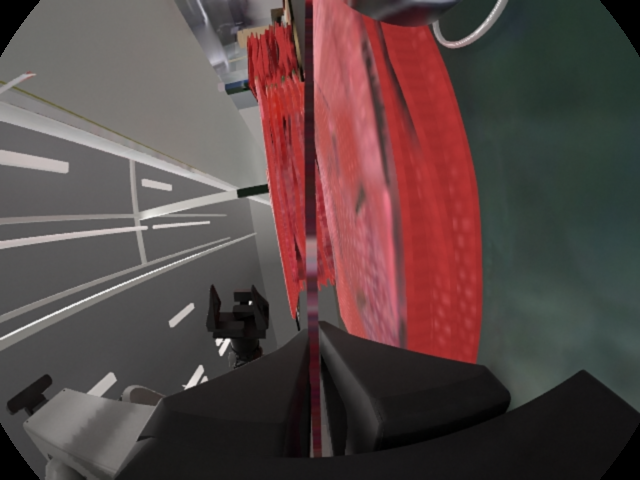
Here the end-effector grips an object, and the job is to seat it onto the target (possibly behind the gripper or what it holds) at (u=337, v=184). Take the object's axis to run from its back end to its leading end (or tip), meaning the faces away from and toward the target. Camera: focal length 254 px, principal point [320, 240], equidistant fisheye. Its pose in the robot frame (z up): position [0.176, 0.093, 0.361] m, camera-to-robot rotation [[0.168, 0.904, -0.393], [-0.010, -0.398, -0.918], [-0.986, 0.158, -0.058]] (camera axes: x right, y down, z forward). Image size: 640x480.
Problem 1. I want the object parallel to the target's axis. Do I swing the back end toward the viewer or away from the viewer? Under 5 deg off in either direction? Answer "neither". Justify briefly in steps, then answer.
If it were straight, the object would be seen about 88° from end-on
It's seen about 89° from end-on
Its back end leans 89 - 88 = 1° away from the viewer, so its leading end points toward the viewer
Final answer: neither
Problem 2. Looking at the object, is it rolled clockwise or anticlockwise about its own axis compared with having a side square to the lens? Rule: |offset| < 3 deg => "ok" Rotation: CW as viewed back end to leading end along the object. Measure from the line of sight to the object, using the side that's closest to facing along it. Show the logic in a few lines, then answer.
Across its leading end, its midline runs from [309, 72] to [316, 407]
Square to the camera, that would run from [309, 70] to [316, 404]
So it's rolled about 2° anticlockwise
Final answer: ok
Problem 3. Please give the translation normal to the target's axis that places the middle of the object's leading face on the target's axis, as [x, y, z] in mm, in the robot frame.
[-34.0, 3.9, 0.0]
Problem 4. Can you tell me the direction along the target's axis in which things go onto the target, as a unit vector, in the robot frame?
[0.00, 0.00, -1.00]
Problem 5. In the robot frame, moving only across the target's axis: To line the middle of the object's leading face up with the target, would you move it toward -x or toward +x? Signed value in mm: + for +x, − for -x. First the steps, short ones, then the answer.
Move toward the bottom of the picture ≈ -31.4 mm, along [0.87, -0.50, 0.00]
Move away from the viewer ≈ 13.5 mm, along [-0.50, -0.87, 0.00]
x: -31.4 × 0.87 + 13.5 × -0.5 = -34.1 mm
Final answer: -34.1
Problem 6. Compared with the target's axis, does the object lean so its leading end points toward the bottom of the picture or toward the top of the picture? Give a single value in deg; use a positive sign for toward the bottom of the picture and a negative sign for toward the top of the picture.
8
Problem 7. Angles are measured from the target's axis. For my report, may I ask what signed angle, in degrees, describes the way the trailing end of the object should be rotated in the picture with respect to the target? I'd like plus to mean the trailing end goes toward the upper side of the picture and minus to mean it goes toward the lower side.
-8°
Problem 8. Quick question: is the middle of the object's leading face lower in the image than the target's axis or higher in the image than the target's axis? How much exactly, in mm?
lower, 31.4 mm
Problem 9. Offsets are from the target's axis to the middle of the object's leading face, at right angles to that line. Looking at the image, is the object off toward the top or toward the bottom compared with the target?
It's off toward the bottom of the image.
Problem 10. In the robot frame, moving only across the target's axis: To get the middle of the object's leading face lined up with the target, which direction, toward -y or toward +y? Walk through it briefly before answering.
Move toward the bottom of the picture ≈ -31.4 mm, along [0.87, -0.50, 0.00]
Move away from the viewer ≈ 13.5 mm, along [-0.50, -0.87, 0.00]
y: -31.4 × -0.5 + 13.5 × -0.87 = 4.0 mm
Final answer: +y
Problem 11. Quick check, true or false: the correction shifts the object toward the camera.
False
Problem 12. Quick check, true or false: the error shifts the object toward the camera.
True
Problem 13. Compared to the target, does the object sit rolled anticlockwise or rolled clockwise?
anticlockwise
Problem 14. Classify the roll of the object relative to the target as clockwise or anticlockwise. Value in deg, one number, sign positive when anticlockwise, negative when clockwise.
7
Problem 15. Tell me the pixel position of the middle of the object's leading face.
[311, 237]
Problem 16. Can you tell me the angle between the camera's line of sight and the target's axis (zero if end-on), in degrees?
81 deg
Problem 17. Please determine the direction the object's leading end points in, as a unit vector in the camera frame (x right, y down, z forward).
[1.00, -0.02, 0.05]
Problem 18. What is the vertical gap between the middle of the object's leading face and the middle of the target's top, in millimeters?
22.8 mm
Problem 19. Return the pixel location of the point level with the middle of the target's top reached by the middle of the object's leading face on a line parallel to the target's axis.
[347, 231]
